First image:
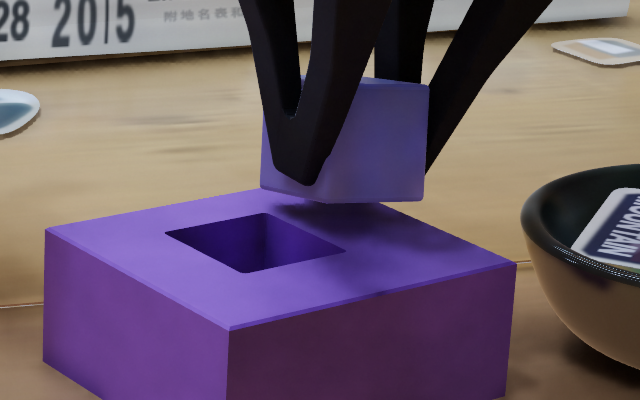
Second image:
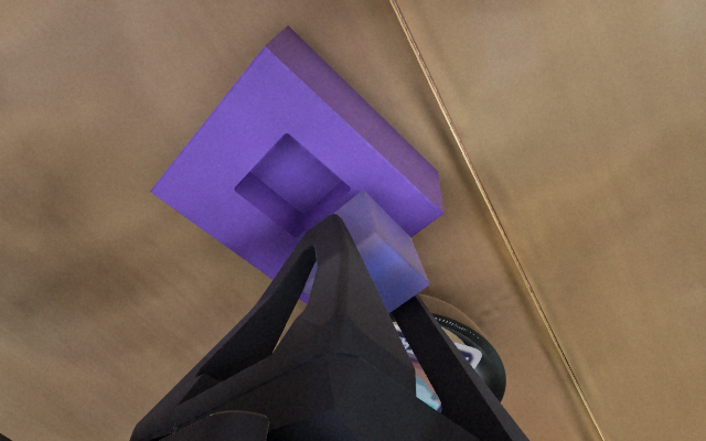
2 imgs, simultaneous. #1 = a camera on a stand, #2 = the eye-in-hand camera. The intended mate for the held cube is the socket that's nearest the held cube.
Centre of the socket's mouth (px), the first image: [255, 241]
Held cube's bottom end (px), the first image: [340, 195]
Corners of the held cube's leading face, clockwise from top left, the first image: [257, 189], [355, 187], [425, 202], [325, 204]
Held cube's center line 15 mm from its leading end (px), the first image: [343, 132]
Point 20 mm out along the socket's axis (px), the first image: [259, 158]
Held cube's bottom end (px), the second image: [356, 238]
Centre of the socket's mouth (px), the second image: [291, 189]
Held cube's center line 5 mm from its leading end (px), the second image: [357, 246]
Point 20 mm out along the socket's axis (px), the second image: [278, 220]
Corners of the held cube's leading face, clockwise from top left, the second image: [299, 239], [363, 188], [411, 237], [350, 282]
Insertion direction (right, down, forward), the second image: [0.09, -0.55, 0.83]
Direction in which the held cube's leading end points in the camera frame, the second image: [-0.11, -0.52, 0.85]
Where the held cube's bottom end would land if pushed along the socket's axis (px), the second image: [357, 230]
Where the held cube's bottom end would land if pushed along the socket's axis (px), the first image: [339, 217]

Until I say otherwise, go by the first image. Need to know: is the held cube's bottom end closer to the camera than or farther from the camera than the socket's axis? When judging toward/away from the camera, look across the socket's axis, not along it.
Farther

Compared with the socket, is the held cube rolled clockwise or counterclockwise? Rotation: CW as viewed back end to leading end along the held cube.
Clockwise

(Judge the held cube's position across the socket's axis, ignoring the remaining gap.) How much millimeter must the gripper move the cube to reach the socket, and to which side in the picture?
19 mm to the left

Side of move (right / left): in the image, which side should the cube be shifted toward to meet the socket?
Left

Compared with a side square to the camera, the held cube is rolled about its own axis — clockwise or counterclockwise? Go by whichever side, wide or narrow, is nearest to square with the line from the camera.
Counterclockwise

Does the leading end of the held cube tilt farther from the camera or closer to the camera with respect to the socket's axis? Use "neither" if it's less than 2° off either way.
Closer

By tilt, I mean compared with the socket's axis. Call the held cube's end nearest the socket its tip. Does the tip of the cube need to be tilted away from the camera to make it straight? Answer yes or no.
yes

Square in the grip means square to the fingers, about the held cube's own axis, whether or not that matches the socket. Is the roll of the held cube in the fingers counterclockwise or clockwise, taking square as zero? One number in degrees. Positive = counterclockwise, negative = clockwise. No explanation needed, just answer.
-2

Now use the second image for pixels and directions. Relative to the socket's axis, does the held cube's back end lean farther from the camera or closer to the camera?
Closer

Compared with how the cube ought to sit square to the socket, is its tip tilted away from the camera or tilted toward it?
Away from the camera
